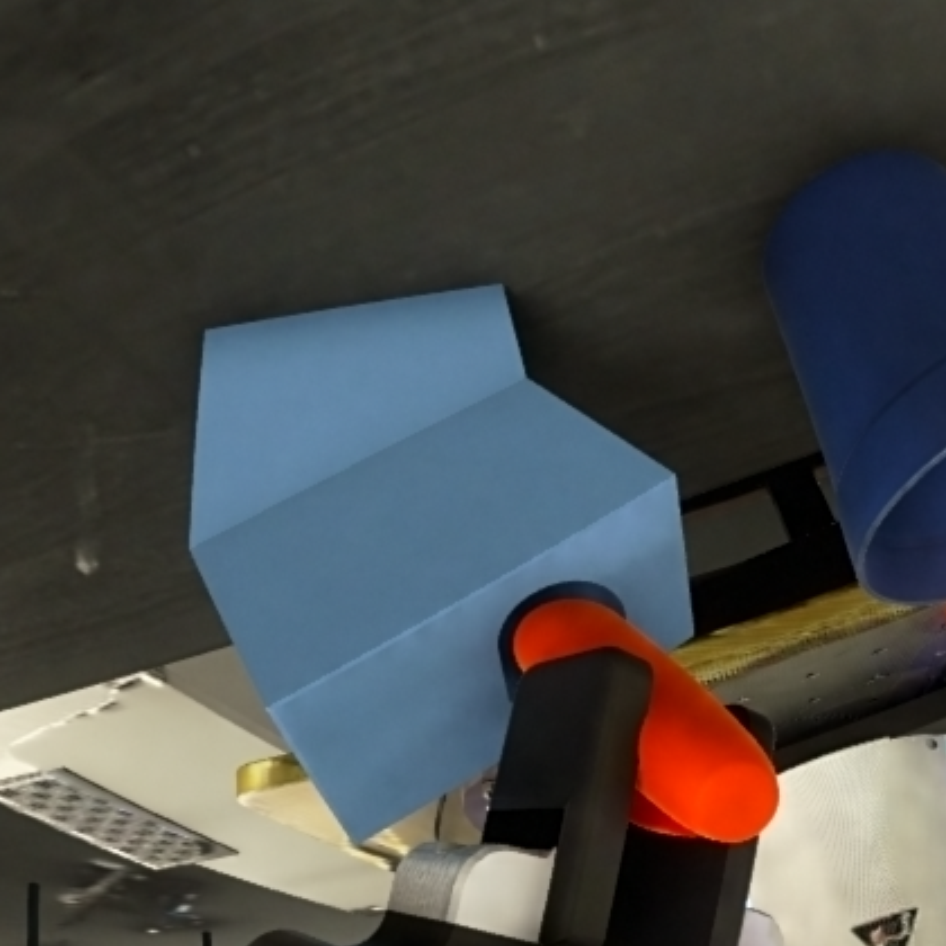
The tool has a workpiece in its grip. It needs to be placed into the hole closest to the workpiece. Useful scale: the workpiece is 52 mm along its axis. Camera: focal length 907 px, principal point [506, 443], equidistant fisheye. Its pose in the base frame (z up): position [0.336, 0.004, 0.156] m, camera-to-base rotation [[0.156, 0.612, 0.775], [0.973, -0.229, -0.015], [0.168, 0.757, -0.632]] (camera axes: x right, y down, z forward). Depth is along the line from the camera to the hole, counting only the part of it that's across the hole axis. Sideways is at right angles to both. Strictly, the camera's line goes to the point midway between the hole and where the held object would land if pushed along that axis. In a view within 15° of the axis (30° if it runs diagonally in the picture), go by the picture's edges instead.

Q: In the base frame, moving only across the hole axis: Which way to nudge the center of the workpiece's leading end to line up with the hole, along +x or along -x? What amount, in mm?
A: 0.3 mm +x
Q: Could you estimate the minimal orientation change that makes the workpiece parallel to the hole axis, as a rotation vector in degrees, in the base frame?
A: [-4, 16, -9]
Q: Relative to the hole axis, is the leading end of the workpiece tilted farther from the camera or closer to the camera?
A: farther
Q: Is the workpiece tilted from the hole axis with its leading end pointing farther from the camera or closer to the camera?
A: farther
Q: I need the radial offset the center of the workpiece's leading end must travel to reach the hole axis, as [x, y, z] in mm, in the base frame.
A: [0.3, 0.3, -0.1]
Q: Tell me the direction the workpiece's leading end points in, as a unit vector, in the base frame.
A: [0.56, -0.29, -0.77]
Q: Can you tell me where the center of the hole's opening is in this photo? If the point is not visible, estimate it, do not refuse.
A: [562, 639]
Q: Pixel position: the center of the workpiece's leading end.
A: [573, 651]
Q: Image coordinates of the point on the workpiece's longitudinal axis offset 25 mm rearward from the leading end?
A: [641, 717]
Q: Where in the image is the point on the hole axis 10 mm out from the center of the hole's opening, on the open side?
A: [596, 672]
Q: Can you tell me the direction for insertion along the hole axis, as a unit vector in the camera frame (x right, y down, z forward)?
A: [-0.51, -0.39, 0.77]
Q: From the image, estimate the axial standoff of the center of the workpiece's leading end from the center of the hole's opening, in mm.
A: 3.9
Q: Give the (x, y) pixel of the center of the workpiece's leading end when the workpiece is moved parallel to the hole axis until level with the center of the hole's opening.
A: [560, 639]
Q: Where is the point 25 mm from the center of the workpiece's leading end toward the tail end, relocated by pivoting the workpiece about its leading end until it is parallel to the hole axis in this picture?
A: [667, 743]
